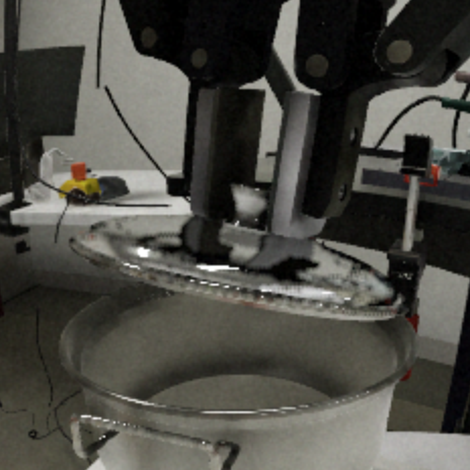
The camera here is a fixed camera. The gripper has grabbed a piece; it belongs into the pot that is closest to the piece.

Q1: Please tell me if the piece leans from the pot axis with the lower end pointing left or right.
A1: Left
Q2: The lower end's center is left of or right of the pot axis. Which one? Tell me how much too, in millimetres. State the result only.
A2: Left, 0.9 mm
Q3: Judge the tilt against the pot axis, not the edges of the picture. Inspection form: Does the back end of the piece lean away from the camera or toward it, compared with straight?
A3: The back end leans 8° away from the camera.
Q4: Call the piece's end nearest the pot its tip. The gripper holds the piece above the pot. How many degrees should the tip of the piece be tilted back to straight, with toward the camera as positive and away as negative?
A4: -8°
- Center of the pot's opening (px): [238, 320]
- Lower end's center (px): [235, 270]
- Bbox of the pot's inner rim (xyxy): [66, 271, 409, 409]
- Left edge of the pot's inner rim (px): [71, 324]
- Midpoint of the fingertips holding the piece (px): [256, 222]
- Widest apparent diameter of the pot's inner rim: 343 px
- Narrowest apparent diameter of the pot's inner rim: 138 px
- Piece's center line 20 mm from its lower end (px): [252, 199]
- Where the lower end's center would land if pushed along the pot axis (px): [235, 319]
